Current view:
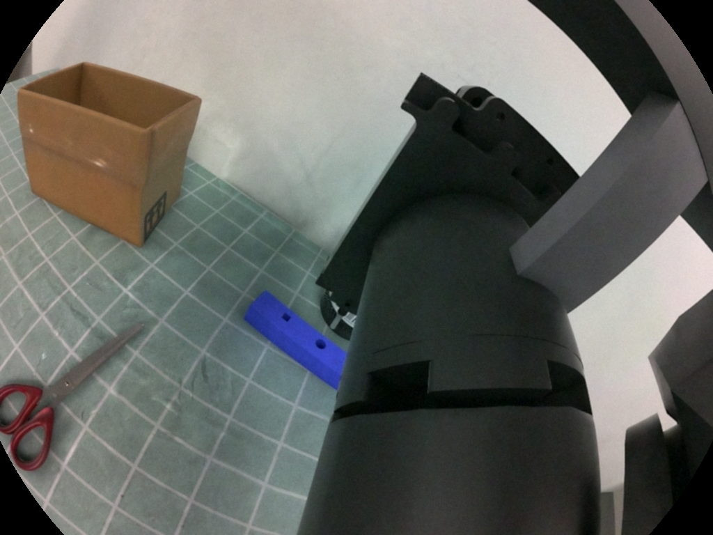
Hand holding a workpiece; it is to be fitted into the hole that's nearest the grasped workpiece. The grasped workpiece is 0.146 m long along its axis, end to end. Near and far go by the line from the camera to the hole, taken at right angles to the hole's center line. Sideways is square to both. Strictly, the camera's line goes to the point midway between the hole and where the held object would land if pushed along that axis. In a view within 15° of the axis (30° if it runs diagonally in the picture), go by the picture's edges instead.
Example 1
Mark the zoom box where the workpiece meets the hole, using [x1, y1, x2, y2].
[270, 290, 370, 390]
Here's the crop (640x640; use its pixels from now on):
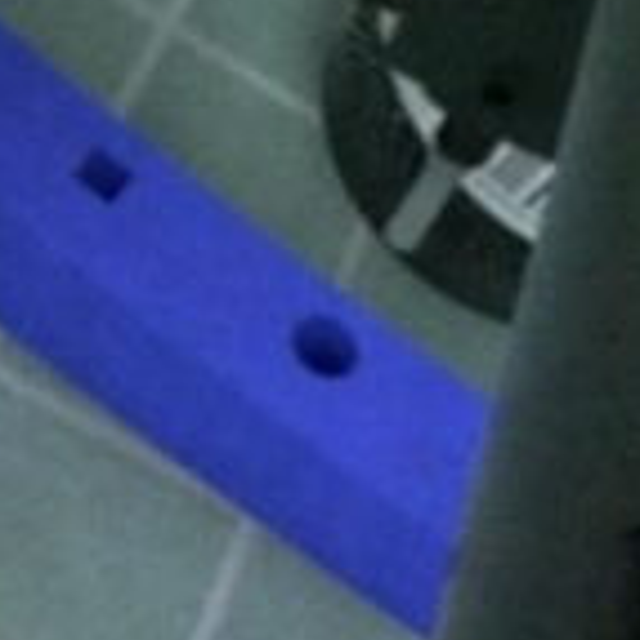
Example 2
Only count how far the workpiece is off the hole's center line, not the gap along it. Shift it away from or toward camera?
Away
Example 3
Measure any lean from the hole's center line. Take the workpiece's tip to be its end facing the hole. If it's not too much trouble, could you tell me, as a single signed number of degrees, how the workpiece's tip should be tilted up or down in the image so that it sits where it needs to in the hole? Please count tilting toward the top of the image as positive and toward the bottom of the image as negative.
+11°
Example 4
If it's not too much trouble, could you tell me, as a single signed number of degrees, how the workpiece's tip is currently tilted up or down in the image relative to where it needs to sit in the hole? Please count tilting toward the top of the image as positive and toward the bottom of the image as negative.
-11°
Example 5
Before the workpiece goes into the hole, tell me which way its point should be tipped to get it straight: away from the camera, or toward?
Away
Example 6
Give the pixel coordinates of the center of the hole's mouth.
[325, 346]
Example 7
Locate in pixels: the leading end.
[397, 241]
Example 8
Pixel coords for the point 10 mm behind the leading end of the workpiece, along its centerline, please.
[434, 186]
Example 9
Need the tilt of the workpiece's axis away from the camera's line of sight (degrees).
58
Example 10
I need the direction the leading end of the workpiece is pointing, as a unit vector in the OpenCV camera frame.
[-0.50, 0.81, 0.31]
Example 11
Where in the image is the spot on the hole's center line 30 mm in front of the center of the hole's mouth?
[425, 253]
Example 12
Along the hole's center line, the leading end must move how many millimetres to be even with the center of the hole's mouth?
30 mm
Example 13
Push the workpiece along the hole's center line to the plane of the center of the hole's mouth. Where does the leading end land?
[298, 336]
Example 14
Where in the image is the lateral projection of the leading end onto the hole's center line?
[426, 252]
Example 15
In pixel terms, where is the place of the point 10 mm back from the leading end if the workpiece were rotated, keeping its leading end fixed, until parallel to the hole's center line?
[435, 205]
